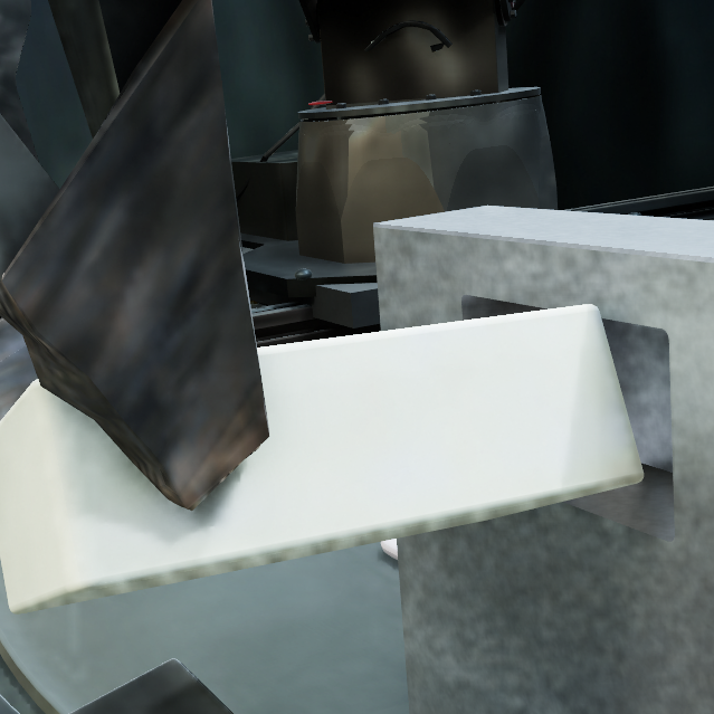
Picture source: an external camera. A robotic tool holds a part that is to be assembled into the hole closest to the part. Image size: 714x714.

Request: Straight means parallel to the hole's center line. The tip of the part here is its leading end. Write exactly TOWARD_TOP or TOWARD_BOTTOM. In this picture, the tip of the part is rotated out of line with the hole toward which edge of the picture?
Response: TOWARD_BOTTOM
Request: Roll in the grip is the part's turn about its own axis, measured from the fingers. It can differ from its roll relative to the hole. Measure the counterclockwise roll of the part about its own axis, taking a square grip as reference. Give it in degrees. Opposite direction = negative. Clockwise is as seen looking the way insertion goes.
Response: 8
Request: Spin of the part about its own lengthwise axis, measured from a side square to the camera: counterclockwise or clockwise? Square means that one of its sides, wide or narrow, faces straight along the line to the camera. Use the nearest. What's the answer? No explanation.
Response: Counterclockwise
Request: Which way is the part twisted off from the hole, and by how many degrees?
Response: Counterclockwise, 23°
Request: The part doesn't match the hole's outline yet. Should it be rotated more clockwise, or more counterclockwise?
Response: It should be rotated more clockwise.
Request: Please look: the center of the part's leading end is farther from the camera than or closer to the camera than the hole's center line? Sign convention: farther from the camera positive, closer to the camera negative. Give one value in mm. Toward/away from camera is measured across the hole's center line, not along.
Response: 2.0
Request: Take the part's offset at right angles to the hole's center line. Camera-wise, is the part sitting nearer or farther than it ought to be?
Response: farther
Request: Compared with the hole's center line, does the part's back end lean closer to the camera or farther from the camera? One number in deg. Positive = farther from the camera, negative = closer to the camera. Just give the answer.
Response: -1
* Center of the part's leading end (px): (541, 419)
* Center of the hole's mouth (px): (558, 407)
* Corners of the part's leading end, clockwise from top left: (450, 370), (604, 300), (653, 479), (487, 520)
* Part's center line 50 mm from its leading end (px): (184, 479)
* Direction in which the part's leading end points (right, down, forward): [0.92, -0.12, 0.37]
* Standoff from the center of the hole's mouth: 1.5 mm
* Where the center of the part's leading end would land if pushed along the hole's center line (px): (550, 417)
